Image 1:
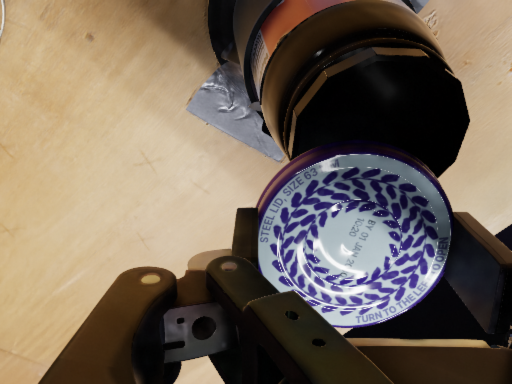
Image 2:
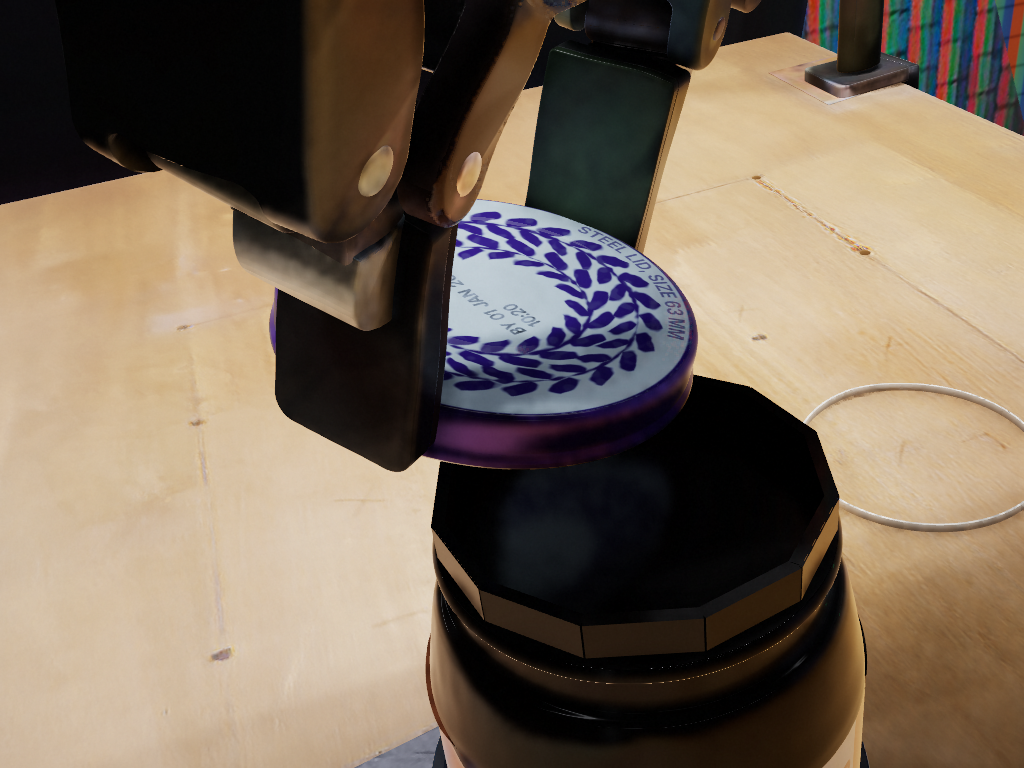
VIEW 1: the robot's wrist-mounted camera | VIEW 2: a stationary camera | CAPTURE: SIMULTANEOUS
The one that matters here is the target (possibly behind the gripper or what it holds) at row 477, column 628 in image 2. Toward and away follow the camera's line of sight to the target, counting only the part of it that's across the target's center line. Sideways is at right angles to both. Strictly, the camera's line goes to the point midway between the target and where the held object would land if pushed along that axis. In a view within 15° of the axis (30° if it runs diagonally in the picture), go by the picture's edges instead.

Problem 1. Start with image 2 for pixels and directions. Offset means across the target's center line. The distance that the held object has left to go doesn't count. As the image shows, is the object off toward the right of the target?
No
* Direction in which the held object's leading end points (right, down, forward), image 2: [-0.14, 0.81, 0.57]
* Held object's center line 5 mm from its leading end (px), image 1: [352, 241]
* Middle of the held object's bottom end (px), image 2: [484, 334]

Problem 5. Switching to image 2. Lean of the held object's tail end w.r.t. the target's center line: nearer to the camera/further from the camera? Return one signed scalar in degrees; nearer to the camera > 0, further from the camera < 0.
2

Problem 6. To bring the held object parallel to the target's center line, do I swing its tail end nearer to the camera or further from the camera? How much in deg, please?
Further, 2°
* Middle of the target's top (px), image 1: [380, 140]
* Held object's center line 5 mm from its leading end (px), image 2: [488, 308]
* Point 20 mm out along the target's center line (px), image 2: [619, 363]
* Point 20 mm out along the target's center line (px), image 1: [400, 174]

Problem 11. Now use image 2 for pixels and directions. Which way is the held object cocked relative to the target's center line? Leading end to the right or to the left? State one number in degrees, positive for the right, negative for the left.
-15

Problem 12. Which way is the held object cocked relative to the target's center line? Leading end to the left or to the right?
Left
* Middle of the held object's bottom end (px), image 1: [349, 234]
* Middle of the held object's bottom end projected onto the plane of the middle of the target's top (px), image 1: [339, 209]

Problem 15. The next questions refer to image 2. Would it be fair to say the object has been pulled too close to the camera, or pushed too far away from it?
pushed

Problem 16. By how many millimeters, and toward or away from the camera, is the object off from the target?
23.1 mm away from the camera.
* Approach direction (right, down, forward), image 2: [0.12, 0.83, 0.55]
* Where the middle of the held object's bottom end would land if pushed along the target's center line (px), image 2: [495, 405]
